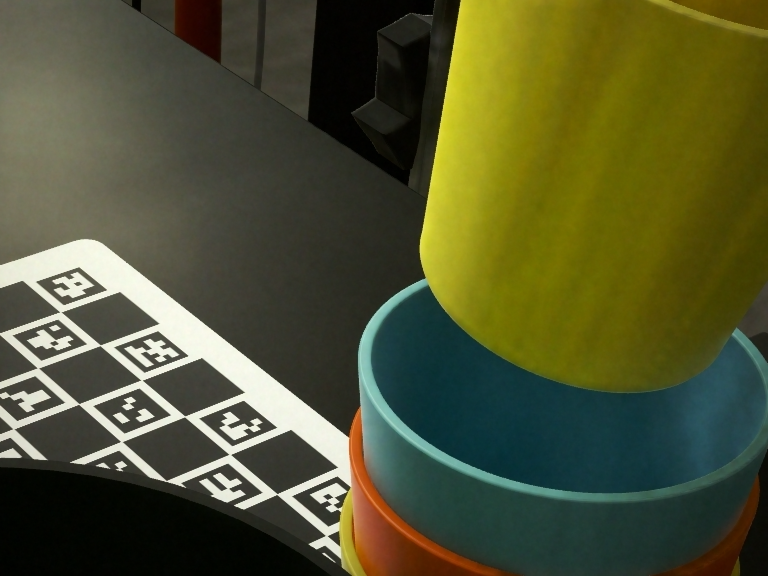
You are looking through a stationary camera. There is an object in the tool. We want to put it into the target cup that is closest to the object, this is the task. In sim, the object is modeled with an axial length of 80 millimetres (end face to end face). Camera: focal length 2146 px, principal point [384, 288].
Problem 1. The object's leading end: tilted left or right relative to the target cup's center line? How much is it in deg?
10 degrees left

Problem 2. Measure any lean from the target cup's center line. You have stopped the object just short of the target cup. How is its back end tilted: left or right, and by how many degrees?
Right, 10°

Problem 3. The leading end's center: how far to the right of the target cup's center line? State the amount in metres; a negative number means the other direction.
-0.0018

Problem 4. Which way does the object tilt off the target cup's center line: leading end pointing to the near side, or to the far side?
far side

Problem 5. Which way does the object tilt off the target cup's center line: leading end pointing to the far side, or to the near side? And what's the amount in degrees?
4 degrees to the far side

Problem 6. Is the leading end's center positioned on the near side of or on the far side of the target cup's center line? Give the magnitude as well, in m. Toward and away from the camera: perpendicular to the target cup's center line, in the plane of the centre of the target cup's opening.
0.0028 m to the far side

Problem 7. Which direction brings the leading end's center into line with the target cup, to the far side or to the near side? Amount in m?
0.0028 m to the near side
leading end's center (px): [571, 290]
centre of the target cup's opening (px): [568, 370]
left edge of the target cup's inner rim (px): [372, 339]
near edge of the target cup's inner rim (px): [550, 488]
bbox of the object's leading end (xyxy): [418, 193, 720, 398]
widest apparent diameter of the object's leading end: 316 px
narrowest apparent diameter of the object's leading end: 181 px
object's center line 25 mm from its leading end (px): [614, 181]
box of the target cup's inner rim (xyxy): [371, 265, 765, 492]
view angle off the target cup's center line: 56 degrees
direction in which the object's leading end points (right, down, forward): [-0.25, 0.76, 0.60]
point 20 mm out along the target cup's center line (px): [582, 278]
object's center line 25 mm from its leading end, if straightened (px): [589, 170]
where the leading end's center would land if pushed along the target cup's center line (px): [560, 360]
